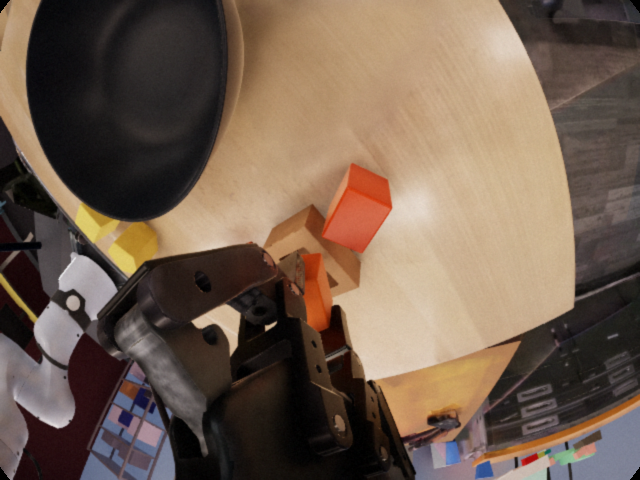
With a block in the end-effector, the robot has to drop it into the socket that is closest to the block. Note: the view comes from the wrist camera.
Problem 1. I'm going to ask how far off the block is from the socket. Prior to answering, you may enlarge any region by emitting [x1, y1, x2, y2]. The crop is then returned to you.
[210, 130, 410, 330]
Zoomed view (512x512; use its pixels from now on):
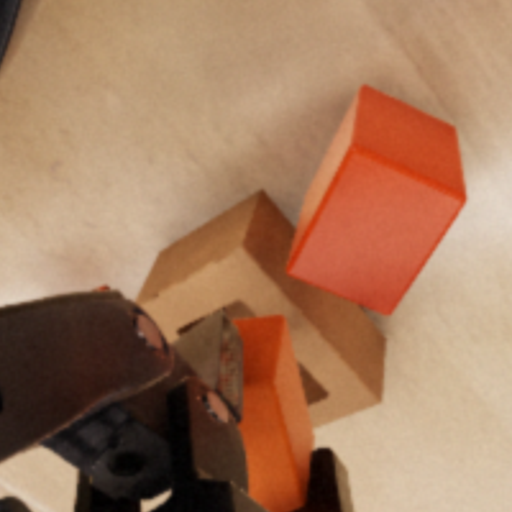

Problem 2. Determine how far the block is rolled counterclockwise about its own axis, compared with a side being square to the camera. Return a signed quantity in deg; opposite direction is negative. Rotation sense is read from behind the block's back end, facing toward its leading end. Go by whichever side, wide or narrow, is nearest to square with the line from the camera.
23

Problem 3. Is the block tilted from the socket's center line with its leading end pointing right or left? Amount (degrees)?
1° left

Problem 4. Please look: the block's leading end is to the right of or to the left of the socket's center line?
right

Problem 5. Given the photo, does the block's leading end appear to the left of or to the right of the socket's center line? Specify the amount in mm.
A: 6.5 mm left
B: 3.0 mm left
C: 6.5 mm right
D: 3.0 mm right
D

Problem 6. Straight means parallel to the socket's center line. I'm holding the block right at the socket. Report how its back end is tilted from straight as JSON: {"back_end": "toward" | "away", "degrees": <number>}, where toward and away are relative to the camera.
{"back_end": "toward", "degrees": 12}

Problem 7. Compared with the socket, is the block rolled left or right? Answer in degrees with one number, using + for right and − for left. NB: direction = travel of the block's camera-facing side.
24

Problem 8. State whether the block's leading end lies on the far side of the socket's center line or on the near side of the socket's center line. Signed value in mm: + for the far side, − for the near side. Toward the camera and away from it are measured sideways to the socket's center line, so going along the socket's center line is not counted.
-15.8

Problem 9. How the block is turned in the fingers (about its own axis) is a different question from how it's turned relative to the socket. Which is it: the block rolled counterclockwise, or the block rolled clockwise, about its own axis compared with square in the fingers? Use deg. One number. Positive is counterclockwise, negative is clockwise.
-21
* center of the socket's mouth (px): (254, 365)
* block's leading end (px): (262, 383)
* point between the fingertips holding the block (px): (254, 407)
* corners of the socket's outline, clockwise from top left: (174, 331), (239, 297), (332, 397), (267, 422)
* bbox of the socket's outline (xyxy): [174, 297, 332, 422]
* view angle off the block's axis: 36°
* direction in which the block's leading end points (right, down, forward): [0.10, -0.44, 0.89]
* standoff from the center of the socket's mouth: 20.5 mm
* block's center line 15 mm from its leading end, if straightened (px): (250, 430)
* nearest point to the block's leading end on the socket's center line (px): (239, 420)
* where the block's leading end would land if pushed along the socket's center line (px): (275, 327)
